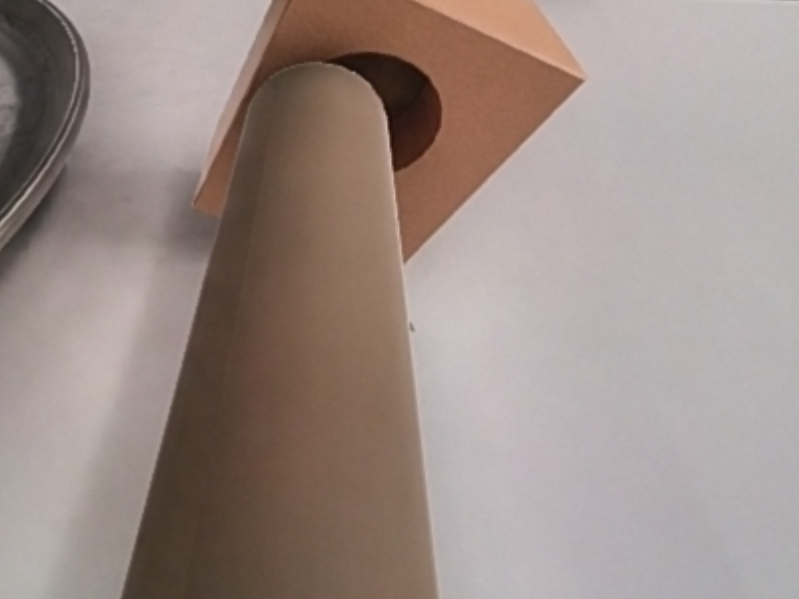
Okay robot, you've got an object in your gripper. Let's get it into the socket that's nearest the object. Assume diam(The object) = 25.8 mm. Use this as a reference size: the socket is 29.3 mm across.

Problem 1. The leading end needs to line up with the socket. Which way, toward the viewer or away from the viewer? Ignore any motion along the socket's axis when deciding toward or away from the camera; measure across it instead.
away
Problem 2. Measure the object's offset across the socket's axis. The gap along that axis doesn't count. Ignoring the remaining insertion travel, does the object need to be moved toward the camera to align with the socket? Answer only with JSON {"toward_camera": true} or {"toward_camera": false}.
{"toward_camera": false}
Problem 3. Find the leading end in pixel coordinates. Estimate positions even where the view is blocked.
(315, 117)
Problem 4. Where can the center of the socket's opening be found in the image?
(361, 121)
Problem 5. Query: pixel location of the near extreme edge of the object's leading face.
(313, 58)
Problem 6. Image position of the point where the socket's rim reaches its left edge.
(284, 122)
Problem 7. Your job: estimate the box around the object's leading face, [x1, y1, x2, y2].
[250, 58, 382, 168]
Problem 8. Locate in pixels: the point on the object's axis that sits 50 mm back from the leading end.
(298, 357)
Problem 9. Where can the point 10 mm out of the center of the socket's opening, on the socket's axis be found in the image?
(363, 154)
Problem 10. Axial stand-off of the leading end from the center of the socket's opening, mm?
0.5 mm
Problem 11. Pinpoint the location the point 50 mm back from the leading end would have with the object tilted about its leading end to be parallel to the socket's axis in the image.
(302, 361)
